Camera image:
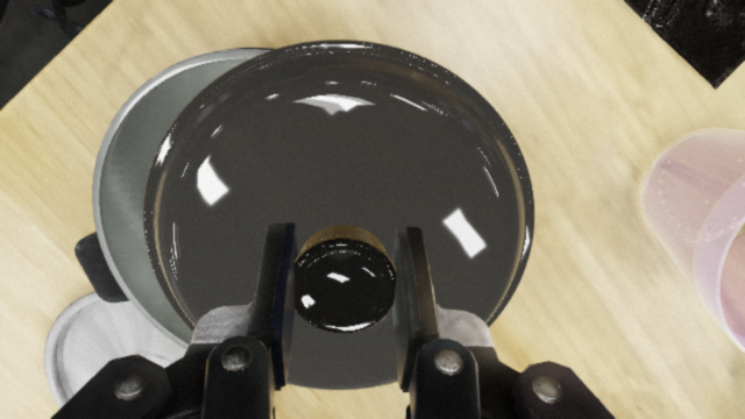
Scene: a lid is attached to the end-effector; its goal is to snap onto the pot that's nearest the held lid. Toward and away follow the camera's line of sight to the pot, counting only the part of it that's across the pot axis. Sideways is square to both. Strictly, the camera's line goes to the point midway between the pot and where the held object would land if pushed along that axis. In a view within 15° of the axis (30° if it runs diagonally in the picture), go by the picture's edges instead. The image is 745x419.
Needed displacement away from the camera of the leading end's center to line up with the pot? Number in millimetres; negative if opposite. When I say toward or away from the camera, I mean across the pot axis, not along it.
19.3
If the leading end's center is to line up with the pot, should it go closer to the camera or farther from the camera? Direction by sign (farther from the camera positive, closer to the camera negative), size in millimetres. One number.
19.3
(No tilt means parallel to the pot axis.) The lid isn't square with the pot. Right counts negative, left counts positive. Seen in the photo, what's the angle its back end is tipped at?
-9°
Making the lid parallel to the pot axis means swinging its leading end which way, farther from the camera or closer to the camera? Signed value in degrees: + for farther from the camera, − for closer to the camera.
1
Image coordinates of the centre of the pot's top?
(260, 232)
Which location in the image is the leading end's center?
(343, 240)
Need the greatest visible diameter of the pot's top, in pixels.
356 px
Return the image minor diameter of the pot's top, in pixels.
314 px
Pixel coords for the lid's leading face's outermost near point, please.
(443, 66)
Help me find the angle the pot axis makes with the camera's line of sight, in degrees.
28°
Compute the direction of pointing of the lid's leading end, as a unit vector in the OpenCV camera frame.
[-0.05, -0.41, 0.91]
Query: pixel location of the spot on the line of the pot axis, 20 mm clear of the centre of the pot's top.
(242, 256)
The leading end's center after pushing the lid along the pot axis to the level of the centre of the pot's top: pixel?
(349, 221)
